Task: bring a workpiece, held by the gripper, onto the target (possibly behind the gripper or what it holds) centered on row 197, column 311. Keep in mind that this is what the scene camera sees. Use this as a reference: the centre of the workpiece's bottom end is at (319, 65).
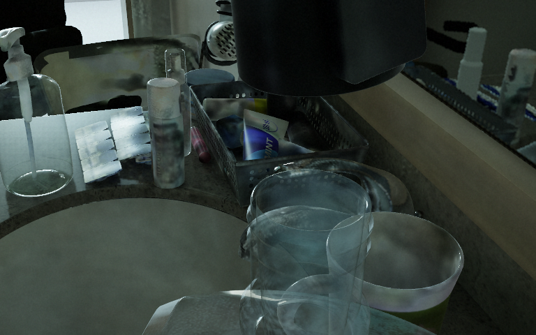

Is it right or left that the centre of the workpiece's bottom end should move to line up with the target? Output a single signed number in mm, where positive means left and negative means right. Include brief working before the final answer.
Bottom at (319, 65), target at (311, 197)
Gap along the axis ≈ 39.0 mm
Pushed straight on, it lands at (311, 197)
Its miss has a component of 0.3 px right
Scale that way ≈ 3.54 px/mm
Offset = 0.3 / 3.54 = 0.1 mm
Answer: +0.1
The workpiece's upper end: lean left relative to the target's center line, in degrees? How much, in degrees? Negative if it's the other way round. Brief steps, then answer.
Bottom at (319, 65)
10 mm back along its center line: (317, 26)
If it were straight, that would be at (322, 26)
The difference has a component of 4.7 px left
At about 4.08 px/mm, that's 4.7 / 4.08 = 1.2 mm
Its upper end leans asin(1.2 / 10) = 7° that way, so its bottom points right
Answer: +7
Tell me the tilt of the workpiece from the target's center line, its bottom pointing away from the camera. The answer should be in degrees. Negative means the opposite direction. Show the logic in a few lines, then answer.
If it were straight, the workpiece would be seen about 71° from end-on
It's seen about 70° from end-on
Its upper end leans 71 - 70 = 1° closer to the camera, so its bottom points farther from the camera
Answer: +1
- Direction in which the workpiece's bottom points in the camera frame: [0.10, 0.87, 0.48]
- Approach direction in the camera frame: [-0.02, 0.88, 0.48]
